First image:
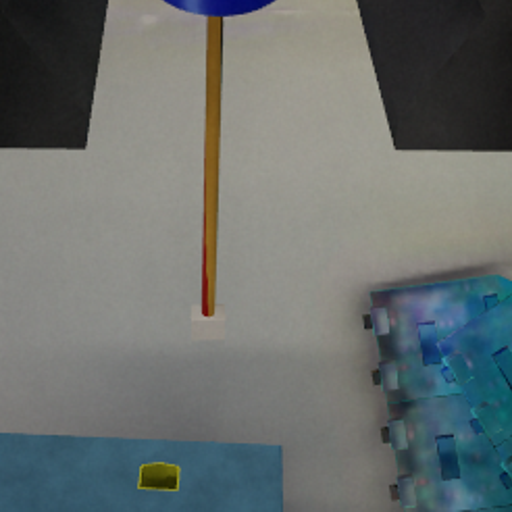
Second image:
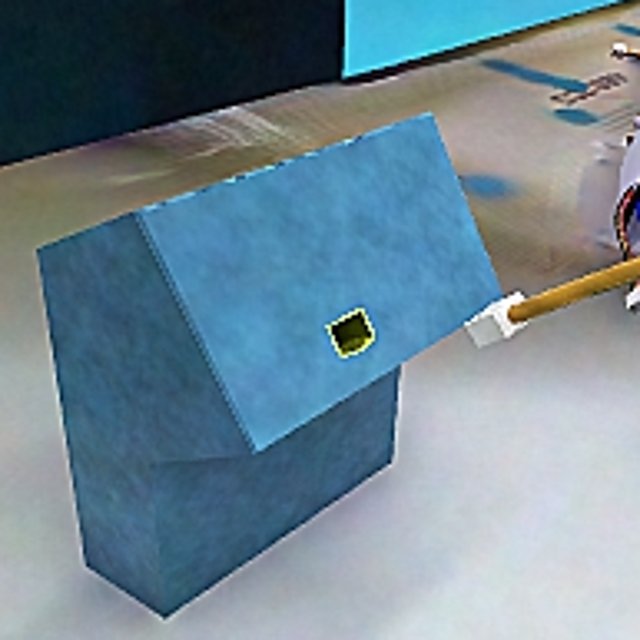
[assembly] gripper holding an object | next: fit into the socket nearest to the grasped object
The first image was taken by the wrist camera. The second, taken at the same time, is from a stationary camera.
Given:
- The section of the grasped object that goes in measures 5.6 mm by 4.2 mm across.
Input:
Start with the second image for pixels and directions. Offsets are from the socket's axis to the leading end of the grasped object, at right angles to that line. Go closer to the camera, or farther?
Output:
Farther.

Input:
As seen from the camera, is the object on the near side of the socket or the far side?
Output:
near

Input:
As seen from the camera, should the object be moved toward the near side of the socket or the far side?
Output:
far

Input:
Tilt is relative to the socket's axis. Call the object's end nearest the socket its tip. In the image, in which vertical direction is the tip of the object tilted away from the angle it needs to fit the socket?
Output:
Down

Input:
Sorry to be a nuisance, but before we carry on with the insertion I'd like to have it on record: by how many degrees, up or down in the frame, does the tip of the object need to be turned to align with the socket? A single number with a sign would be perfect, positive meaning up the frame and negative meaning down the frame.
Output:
+13°

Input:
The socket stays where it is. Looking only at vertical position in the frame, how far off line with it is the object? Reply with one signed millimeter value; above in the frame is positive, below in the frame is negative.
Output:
-2 mm

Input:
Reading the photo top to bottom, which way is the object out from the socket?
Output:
Toward the bottom

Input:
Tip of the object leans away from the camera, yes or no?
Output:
Yes

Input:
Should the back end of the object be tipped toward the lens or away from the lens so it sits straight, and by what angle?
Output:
Away from the lens, 4°
